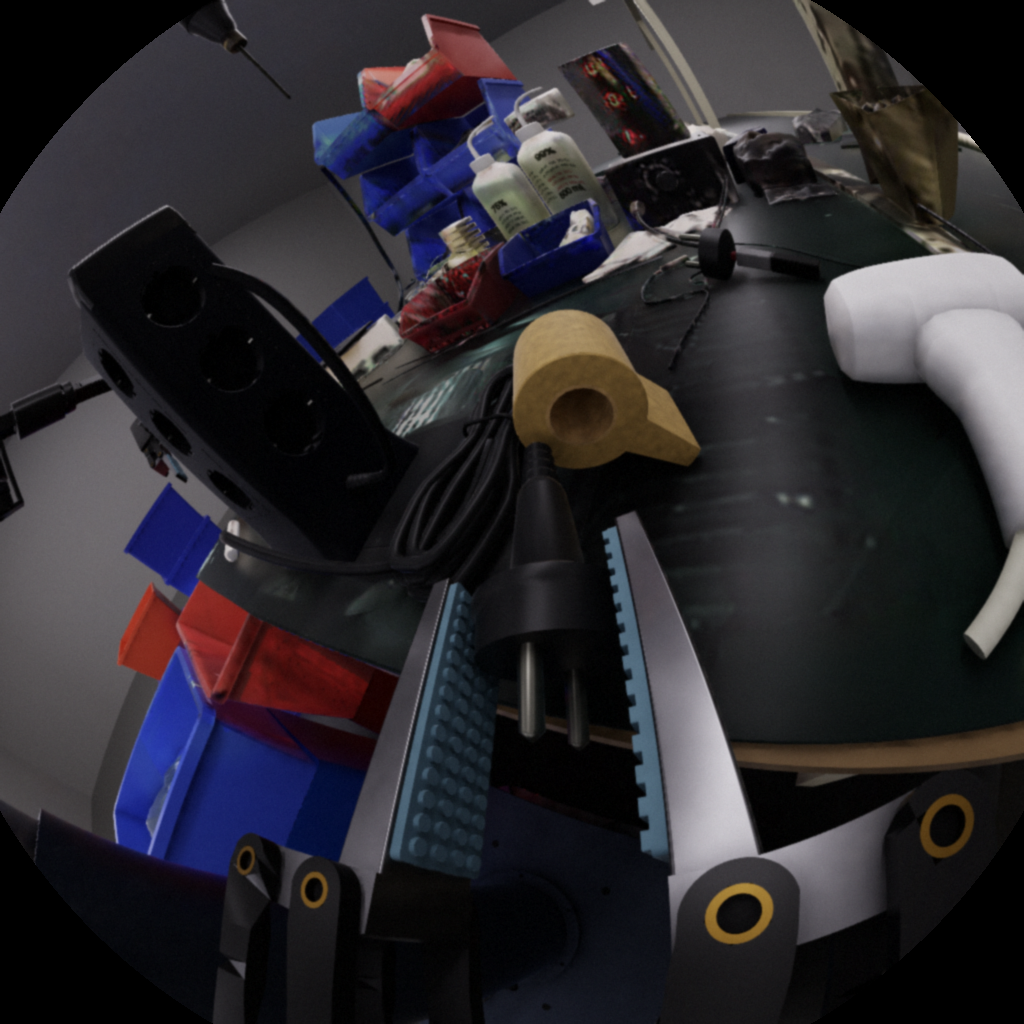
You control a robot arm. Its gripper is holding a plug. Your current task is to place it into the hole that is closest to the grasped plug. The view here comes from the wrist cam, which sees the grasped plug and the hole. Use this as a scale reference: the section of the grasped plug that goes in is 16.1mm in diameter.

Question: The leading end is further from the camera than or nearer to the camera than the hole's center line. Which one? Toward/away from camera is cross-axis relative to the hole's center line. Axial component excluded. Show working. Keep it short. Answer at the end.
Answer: Leading end at (537, 446), hole at (581, 416)
Gap along the axis ≈ 2.7 mm
Pushed straight in, it lands at (537, 441)
Its miss has a component of 18.6 px further from the camera
Scale that way ≈ 2.78 px/mm
Offset = 18.6 / 2.78 = 6.7 mm
Answer: Further

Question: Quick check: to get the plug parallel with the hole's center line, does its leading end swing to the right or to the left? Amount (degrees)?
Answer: 0°

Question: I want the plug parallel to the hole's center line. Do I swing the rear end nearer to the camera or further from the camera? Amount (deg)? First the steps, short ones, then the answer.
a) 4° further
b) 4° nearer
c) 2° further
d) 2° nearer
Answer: If it were straight, the plug would be seen about 36° from end-on
It's seen about 40° from end-on
Its rear end leans 40 - 36 = 4° further from the camera, so its leading end points nearer to the camera
Answer: b
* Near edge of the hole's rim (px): (578, 388)
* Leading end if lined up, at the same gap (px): (583, 421)
